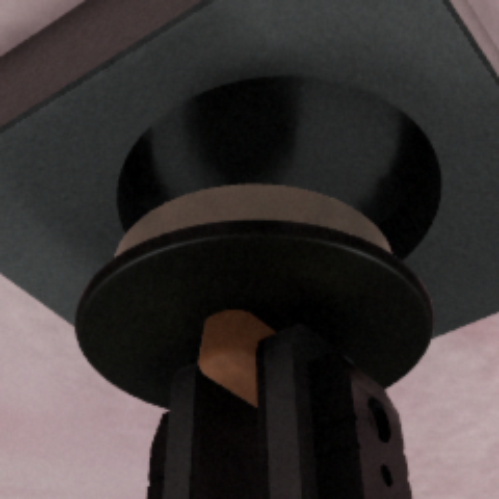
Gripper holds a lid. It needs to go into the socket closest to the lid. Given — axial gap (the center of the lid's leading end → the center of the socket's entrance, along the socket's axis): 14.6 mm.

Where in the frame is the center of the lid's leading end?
[253, 272]

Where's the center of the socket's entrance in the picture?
[279, 204]

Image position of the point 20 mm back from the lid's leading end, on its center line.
[254, 377]

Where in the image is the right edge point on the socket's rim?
[441, 194]

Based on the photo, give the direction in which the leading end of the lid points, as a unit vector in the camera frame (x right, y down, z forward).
[0.00, -0.70, 0.71]

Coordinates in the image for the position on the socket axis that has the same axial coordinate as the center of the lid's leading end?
[284, 264]

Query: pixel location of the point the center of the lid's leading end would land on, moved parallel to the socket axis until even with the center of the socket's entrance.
[250, 211]

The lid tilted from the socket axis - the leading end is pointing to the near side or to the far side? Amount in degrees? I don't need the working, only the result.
near side, 5.0 deg

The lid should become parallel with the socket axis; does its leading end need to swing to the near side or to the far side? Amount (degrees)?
far side, 5.0 deg

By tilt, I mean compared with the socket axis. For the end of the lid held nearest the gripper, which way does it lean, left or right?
left

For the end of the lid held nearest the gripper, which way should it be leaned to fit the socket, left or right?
right

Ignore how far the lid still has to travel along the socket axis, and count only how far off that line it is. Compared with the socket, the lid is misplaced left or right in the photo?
Left

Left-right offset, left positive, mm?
5.6 mm

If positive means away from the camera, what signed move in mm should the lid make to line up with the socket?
-1.5 mm

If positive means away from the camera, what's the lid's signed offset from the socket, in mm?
+1.5 mm
